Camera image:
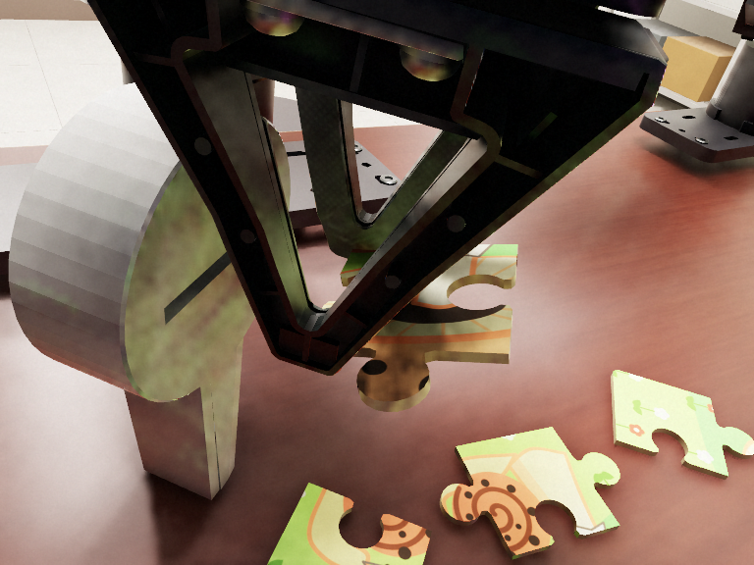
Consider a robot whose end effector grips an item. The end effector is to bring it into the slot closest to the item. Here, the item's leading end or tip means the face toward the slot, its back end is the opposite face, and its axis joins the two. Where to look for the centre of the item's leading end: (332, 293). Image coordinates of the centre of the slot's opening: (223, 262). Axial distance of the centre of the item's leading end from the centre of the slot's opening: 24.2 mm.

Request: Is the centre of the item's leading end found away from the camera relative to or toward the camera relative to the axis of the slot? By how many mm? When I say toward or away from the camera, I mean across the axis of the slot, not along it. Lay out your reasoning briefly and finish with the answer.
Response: Leading end at (332, 293), slot at (223, 262)
Gap along the axis ≈ 24.2 mm
Pushed straight in, it lands at (240, 260)
Its miss has a component of 15.1 px away from the camera
Scale that way ≈ 1.84 px/mm
Offset = 15.1 / 1.84 = 8.2 mm
=> away, 8.2 mm
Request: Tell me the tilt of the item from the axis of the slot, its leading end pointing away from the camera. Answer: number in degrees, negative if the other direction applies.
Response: 6
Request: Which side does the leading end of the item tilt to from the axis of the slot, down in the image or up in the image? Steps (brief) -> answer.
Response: Leading end at (332, 293)
30 mm back along its center line: (463, 295)
If it were straight, that would be at (457, 338)
The difference has a component of 41.6 px up in the image
At about 4.57 px/mm, that's 41.6 / 4.57 = 9.1 mm
Its back end leans asin(9.1 / 30) = 18° that way, so its leading end points down in the image
=> down
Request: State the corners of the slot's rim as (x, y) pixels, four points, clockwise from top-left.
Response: (164, 308), (269, 212), (268, 226), (165, 324)
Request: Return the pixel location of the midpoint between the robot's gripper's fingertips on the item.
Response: (341, 294)
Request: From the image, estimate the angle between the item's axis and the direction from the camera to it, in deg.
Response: 70 degrees
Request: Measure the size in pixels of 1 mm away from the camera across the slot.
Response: 2.0
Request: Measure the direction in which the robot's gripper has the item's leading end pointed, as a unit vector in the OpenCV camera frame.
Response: [-0.96, -0.01, 0.27]
